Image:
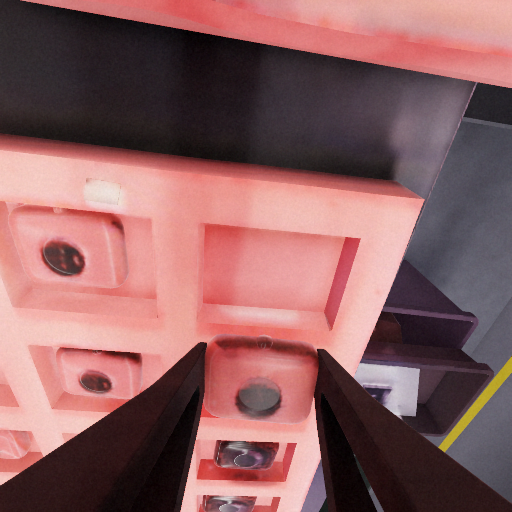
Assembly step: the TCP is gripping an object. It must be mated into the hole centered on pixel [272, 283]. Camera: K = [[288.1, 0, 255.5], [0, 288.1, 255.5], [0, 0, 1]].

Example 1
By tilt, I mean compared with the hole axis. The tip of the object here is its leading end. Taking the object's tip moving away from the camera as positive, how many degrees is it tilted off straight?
8°
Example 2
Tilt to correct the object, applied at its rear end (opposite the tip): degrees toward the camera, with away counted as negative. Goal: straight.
-8°
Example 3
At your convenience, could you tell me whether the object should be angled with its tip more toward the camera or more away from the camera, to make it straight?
Toward
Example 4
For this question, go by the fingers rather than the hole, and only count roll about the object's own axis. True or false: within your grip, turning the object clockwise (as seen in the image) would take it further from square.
True
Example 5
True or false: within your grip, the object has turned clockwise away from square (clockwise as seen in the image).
True
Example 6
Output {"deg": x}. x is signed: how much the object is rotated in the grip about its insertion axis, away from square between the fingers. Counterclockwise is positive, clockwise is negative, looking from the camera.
{"deg": -3}
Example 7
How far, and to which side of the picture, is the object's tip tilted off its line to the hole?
2° to the right
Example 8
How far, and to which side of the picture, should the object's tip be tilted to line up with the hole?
2° to the left
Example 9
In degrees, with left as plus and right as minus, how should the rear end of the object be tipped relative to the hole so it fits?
-2°
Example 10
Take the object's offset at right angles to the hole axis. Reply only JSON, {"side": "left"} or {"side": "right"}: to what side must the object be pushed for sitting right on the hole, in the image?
{"side": "right"}
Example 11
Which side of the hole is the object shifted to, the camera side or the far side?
The far side, 26 mm.
